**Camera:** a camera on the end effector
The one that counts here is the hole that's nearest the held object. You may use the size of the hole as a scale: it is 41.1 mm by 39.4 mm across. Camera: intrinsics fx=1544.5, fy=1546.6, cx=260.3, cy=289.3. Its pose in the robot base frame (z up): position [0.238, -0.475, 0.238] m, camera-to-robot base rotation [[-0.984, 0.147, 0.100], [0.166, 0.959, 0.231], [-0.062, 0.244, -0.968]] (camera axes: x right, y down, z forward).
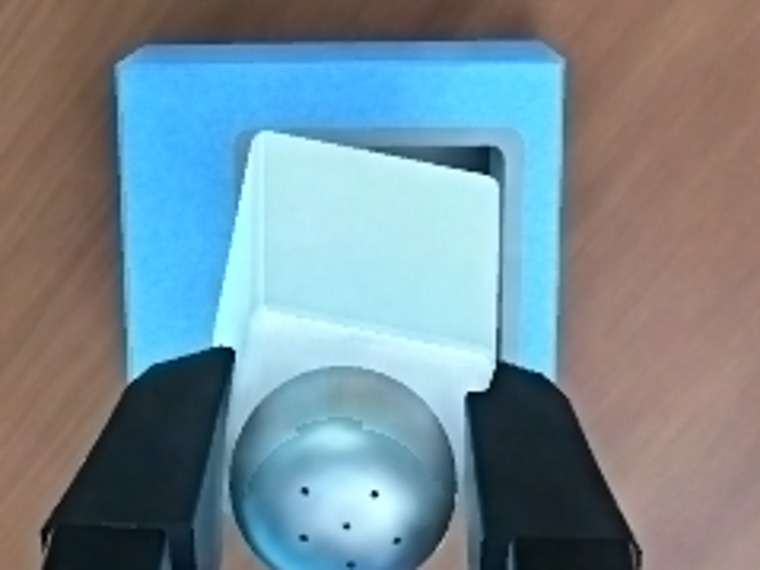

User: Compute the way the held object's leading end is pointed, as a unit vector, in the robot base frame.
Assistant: [-0.03, -0.17, -0.99]
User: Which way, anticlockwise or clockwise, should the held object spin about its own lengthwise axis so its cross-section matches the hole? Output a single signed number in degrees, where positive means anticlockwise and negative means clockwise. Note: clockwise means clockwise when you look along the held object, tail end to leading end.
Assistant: 12.5
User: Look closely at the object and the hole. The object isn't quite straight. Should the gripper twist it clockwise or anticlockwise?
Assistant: anticlockwise
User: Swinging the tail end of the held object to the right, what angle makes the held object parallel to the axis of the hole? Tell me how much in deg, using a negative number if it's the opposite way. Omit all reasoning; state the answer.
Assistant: 0.0
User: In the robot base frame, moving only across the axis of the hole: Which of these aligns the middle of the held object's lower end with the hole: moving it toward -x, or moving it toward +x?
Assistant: -x
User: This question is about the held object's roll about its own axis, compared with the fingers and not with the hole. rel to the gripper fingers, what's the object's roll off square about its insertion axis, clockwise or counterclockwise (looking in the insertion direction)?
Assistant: clockwise
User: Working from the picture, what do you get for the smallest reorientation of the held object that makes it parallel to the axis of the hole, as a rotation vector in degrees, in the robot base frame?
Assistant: [10, -2, 0]
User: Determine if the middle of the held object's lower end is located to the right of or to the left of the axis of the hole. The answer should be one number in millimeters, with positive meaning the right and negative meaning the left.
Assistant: -4.2
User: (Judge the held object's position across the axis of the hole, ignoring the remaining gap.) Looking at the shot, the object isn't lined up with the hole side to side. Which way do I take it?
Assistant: Right
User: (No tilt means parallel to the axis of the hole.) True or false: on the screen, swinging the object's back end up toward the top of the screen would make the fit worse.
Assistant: False
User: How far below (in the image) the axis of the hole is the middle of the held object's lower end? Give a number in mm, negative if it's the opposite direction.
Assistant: -6.4
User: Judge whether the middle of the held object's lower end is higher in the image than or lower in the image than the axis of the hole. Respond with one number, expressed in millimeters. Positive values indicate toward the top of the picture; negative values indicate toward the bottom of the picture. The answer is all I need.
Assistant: 6.4
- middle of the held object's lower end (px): (353, 258)
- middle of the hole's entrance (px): (378, 264)
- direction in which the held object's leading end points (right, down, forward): [0.06, -0.41, 0.91]
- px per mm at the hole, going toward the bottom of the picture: 5.9
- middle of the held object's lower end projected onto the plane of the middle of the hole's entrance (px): (353, 226)
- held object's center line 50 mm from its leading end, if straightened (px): (351, 353)
